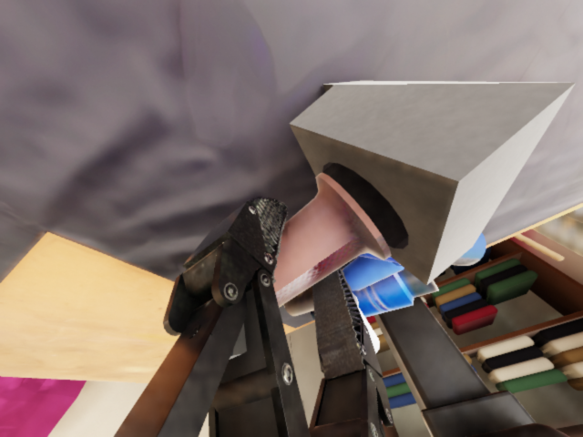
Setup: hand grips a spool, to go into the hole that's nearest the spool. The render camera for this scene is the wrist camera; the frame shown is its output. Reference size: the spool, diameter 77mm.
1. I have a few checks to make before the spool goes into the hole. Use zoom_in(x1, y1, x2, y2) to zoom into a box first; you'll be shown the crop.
zoom_in(190, 80, 430, 320)
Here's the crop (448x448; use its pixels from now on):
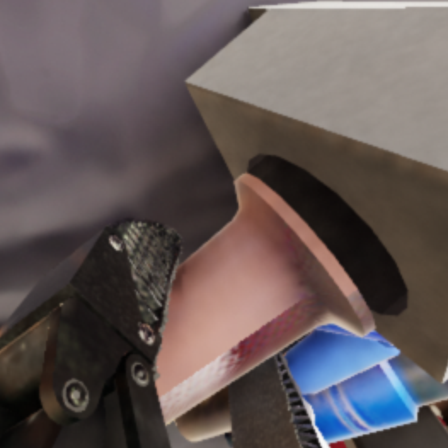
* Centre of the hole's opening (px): [314, 237]
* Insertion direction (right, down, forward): [0.76, -0.65, 0.00]
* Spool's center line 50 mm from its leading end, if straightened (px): [207, 330]
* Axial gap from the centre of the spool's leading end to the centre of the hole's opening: 5.9 mm
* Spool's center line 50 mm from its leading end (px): [204, 323]
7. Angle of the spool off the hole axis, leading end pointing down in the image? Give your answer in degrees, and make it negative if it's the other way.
4
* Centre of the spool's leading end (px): [301, 250]
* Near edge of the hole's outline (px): [350, 206]
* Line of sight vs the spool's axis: 81°
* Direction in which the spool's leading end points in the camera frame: [0.78, -0.61, -0.12]
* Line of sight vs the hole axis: 72°
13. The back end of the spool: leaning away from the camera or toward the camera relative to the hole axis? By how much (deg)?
Away, 6°
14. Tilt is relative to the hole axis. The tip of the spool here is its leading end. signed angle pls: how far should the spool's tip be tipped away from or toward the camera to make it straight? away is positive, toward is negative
+6°
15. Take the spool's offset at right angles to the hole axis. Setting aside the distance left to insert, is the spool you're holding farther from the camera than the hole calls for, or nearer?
Farther
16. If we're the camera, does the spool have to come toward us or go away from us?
toward us
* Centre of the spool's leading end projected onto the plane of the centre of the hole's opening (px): [312, 241]
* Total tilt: 7°
